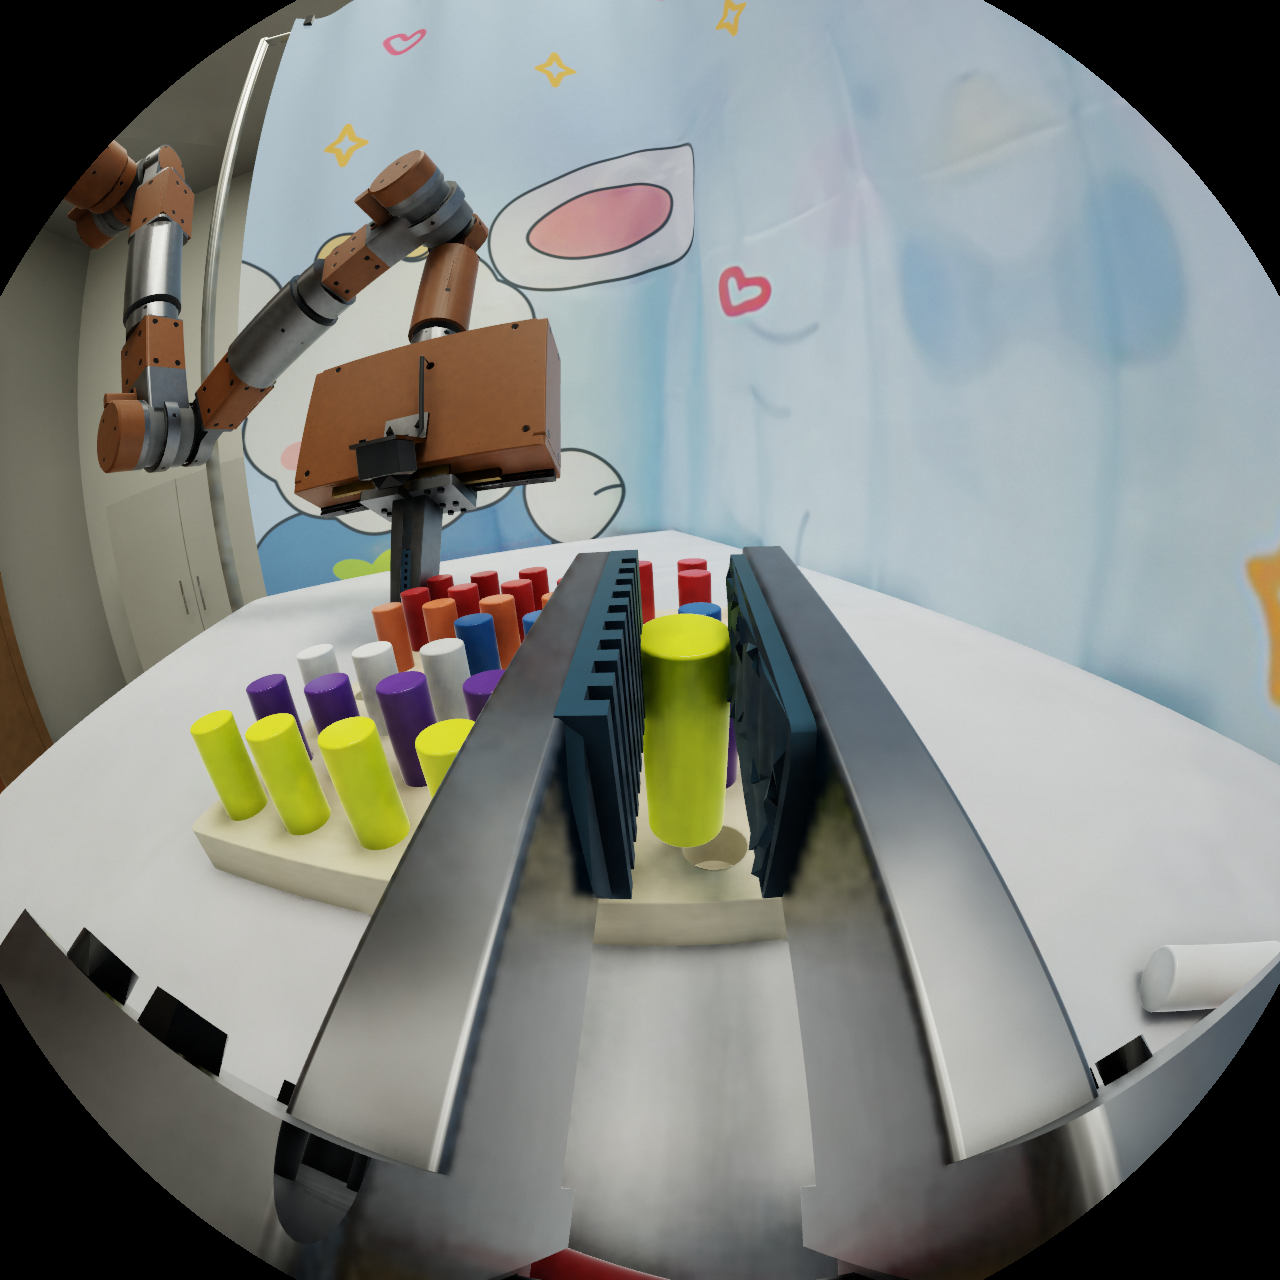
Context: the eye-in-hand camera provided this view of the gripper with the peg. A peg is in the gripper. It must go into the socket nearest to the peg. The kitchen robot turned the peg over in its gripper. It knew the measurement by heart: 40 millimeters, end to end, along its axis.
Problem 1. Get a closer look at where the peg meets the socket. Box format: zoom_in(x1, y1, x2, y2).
zoom_in(580, 560, 980, 960)
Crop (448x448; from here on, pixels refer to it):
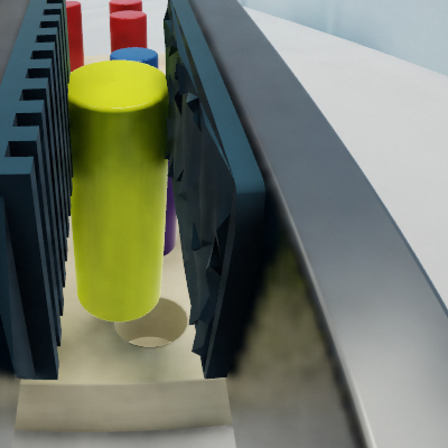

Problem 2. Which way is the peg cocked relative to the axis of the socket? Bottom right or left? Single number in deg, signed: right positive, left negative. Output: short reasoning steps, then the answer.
Bottom at (119, 291)
30 mm back along its center line: (117, 147)
If it were straight, that would be at (115, 134)
The difference has a component of 2.5 px right
At about 7.01 px/mm, that's 2.5 / 7.01 = 0.4 mm
Its back end leans asin(0.4 / 30) = 1° that way, so its bottom points left
=> -1

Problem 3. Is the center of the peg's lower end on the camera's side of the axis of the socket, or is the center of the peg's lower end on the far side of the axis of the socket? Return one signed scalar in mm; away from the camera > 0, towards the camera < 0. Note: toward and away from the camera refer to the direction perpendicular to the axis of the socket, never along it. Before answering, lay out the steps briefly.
Bottom at (119, 291), socket at (150, 319)
Gap along the axis ≈ 11.9 mm
Pushed straight in, it lands at (119, 339)
Its miss has a component of 19.0 px towards the camera
Scale that way ≈ 3.67 px/mm
Offset = 19.0 / 3.67 = 5.2 mm
=> -5.2

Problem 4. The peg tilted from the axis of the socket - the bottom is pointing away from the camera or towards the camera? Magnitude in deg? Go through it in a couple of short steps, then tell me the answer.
If it were straight, the peg would be seen about 49° from end-on
It's seen about 42° from end-on
Its back end leans 49 - 42 = 7° towards the camera, so its bottom points away from the camera
=> Away, 7°
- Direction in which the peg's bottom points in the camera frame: [0.06, 0.88, 0.46]
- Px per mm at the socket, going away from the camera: 3.5
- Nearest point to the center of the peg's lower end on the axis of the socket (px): (152, 272)
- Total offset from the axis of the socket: 7.7 mm
